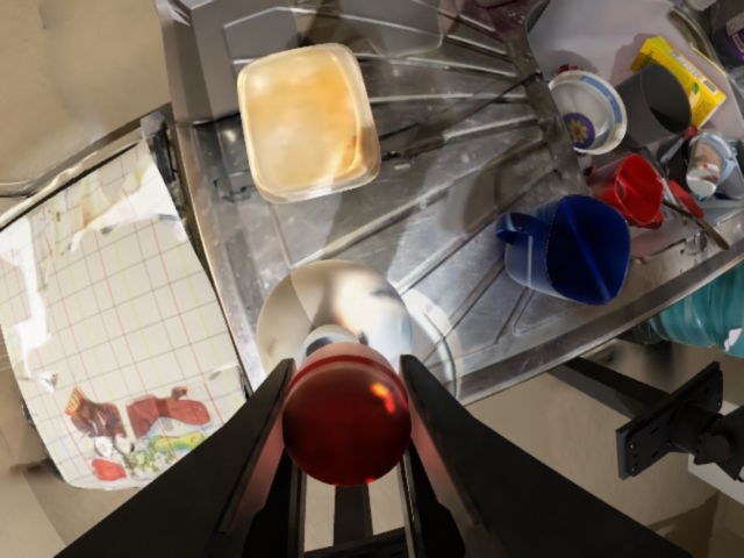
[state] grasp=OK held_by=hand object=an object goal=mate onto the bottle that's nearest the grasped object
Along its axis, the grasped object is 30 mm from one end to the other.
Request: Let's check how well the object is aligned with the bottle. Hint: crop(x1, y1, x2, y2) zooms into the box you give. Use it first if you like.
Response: crop(220, 290, 430, 500)
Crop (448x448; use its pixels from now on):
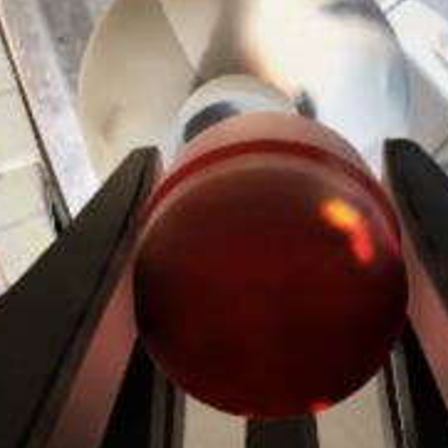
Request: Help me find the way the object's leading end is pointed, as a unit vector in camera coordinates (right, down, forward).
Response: [-0.07, 0.03, 1.00]
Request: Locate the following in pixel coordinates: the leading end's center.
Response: (269, 220)
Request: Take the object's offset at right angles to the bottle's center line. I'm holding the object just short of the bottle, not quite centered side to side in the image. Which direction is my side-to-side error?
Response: Rightward.
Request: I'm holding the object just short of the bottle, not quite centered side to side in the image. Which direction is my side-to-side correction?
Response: Leftward.
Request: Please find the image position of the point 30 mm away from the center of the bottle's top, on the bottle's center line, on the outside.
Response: (225, 223)
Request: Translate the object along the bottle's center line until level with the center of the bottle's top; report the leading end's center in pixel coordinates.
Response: (270, 160)
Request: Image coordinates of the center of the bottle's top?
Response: (235, 160)
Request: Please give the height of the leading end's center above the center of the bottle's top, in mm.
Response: 28.4 mm
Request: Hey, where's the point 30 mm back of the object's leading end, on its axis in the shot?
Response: (270, 308)
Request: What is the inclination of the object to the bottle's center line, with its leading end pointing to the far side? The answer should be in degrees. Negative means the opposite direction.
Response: 4
